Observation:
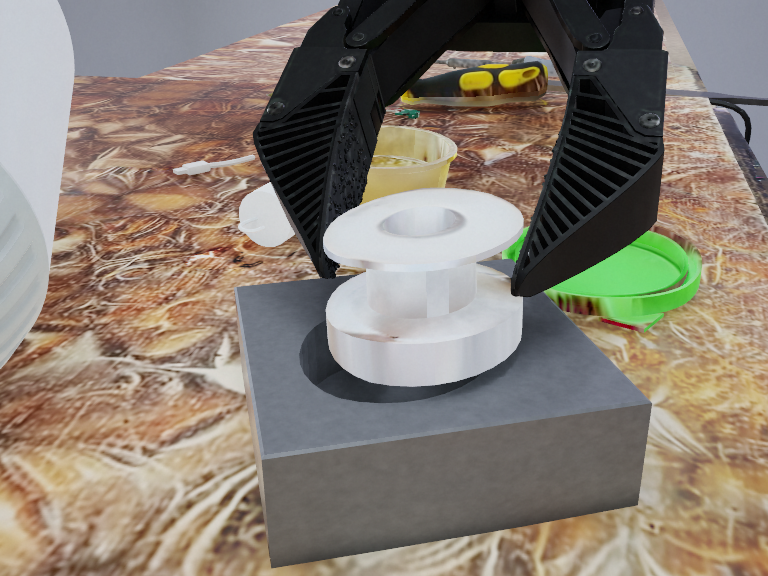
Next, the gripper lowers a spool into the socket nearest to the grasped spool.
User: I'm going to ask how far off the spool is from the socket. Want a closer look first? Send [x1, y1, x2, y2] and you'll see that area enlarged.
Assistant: [170, 80, 630, 540]
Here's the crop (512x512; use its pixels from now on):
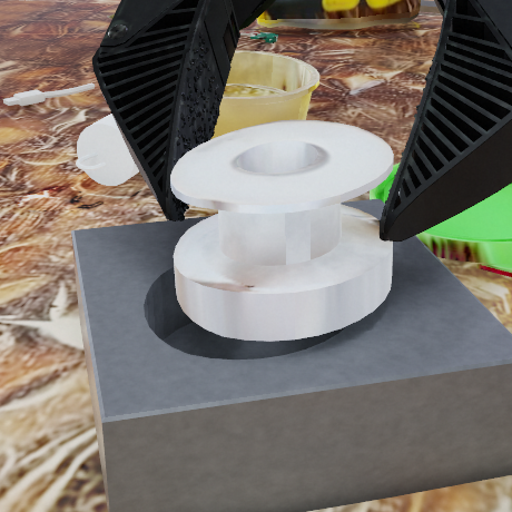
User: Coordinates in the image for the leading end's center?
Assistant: (278, 279)
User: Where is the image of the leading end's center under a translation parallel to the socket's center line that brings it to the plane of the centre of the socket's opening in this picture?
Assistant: (278, 299)
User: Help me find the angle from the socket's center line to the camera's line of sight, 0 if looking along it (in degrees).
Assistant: 61°
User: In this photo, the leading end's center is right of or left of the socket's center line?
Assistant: Right
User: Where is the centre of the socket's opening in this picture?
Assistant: (247, 298)
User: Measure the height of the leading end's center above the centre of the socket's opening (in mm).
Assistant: 5 mm
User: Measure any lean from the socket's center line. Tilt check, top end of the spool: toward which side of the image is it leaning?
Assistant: Left
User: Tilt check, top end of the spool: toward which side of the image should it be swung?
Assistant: Right
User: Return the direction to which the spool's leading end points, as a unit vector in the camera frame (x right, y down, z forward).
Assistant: [0.04, 0.90, 0.44]
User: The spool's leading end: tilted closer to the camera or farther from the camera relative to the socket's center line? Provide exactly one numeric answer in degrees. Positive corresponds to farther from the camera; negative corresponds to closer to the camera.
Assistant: 2
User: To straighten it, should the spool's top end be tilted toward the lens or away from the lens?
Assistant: Away from the lens, 2 degrees.
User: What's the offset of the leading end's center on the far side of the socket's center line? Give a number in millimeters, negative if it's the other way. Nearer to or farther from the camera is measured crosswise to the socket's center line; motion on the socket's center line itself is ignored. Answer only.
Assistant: 0
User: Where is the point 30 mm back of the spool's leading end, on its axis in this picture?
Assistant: (275, 161)
